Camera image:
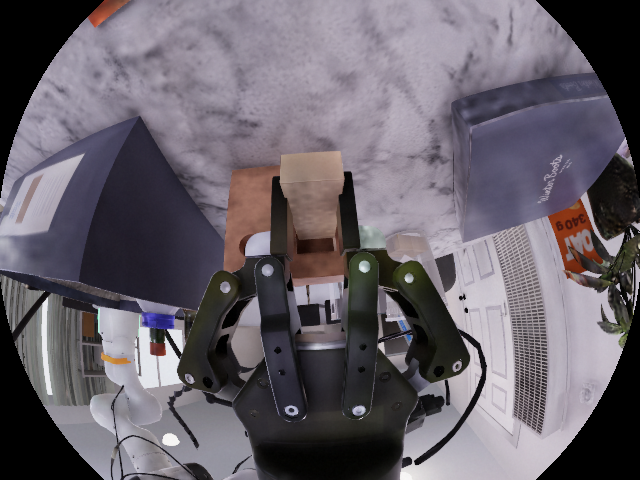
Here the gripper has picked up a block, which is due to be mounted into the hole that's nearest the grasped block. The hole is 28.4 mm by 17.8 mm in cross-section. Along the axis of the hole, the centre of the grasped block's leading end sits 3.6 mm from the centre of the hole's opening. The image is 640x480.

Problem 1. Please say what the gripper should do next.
Tilt the block's back end 3° to the right and 5° away from the viewer, pivoting on its leading end. Move the block 0.0074 m toward the viewer. Then guide it straight in.
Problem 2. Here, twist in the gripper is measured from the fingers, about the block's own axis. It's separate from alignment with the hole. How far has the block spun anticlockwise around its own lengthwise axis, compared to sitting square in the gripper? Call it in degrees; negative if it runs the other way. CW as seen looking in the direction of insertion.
1
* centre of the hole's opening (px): (315, 240)
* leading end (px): (316, 229)
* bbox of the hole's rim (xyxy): [295, 227, 337, 254]
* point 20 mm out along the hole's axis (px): (316, 229)
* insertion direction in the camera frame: [-0.05, 0.37, 0.93]
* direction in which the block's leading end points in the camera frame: [0.01, 0.29, 0.96]
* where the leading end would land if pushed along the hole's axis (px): (315, 231)
